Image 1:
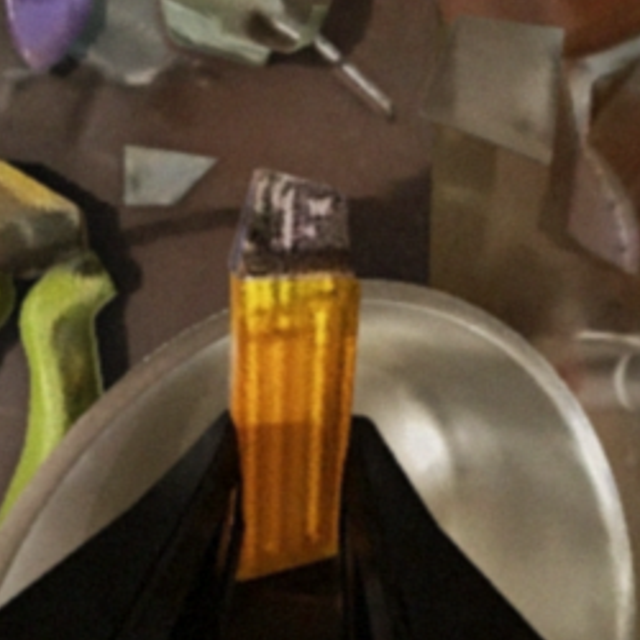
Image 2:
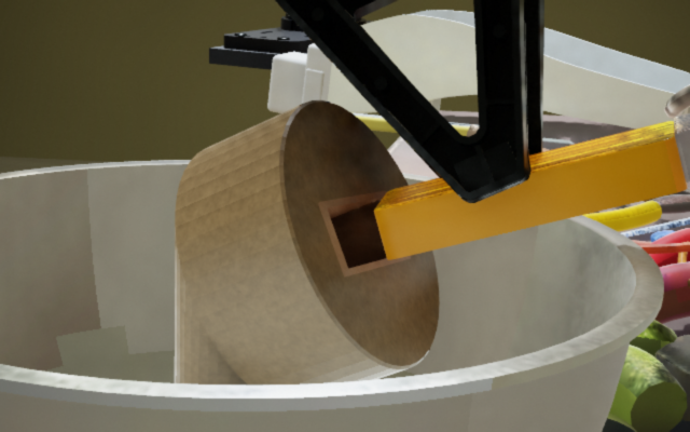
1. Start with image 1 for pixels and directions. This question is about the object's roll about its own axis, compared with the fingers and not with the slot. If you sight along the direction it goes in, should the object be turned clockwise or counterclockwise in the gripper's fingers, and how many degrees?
Clockwise, 19 degrees

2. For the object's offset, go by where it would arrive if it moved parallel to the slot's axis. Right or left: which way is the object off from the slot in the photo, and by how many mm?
Left, 3.0 mm

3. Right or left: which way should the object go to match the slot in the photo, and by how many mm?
Right, 3.0 mm

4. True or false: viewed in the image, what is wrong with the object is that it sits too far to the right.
False

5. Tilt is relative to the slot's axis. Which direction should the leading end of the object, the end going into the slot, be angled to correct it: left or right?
left

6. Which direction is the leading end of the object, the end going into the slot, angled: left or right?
right

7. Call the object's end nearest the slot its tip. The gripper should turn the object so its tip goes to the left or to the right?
So the tip goes to the left.

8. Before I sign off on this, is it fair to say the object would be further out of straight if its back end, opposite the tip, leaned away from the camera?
Yes

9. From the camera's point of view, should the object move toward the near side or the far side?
Toward the far side.

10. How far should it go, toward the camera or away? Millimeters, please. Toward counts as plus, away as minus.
-1.6 mm

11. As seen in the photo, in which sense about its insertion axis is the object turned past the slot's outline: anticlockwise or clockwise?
anticlockwise

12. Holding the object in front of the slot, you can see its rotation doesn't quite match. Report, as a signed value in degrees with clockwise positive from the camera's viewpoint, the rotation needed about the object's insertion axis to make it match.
+11 degrees

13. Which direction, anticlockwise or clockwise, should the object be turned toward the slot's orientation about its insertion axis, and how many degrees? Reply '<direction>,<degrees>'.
clockwise,11
